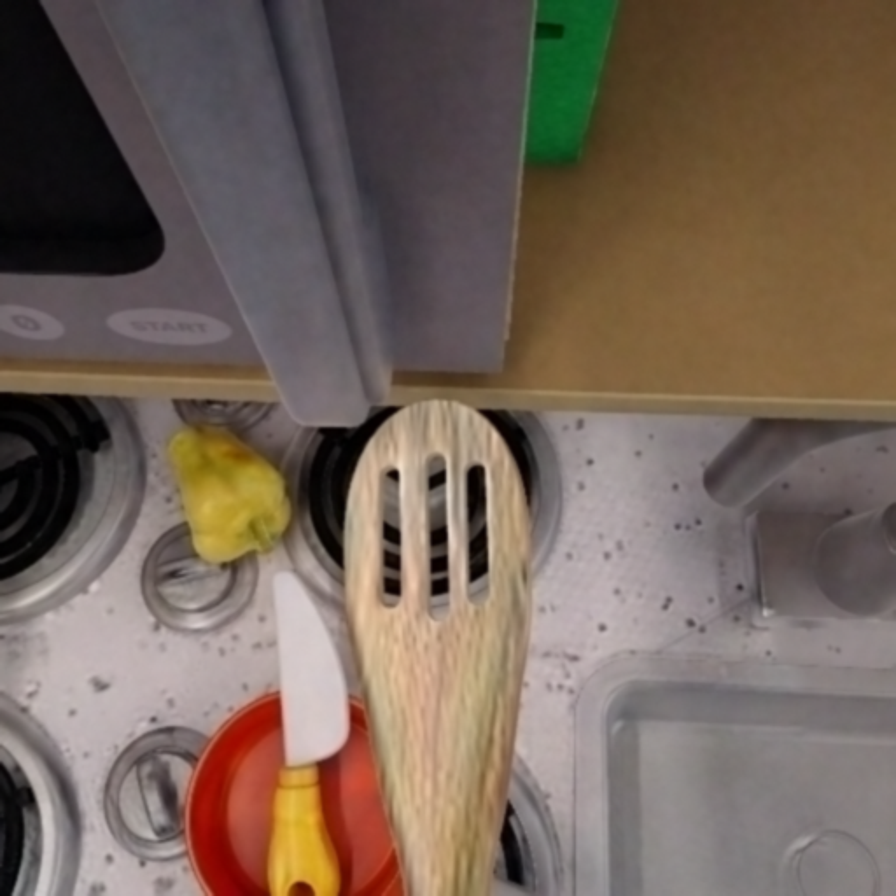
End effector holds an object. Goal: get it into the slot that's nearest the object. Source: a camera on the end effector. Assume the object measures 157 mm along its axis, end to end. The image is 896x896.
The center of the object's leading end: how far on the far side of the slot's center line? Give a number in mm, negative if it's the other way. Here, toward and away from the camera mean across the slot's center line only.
7.9
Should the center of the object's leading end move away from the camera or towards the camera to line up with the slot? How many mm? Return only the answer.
Towards, 7.9 mm
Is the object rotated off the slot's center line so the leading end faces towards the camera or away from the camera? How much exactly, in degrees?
Towards, 3.9°
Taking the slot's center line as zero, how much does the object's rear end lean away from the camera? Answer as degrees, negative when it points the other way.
3.9
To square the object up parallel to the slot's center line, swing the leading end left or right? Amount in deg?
Left, 0.1°
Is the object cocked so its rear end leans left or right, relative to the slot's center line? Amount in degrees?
Left, 0.1°
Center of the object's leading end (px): [431, 400]
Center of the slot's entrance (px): [480, 30]
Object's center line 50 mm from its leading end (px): [438, 697]
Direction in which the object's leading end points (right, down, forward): [-0.03, -0.96, 0.29]
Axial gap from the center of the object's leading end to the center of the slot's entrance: 75.0 mm
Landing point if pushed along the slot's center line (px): [424, 62]
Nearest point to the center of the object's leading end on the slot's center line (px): [497, 378]
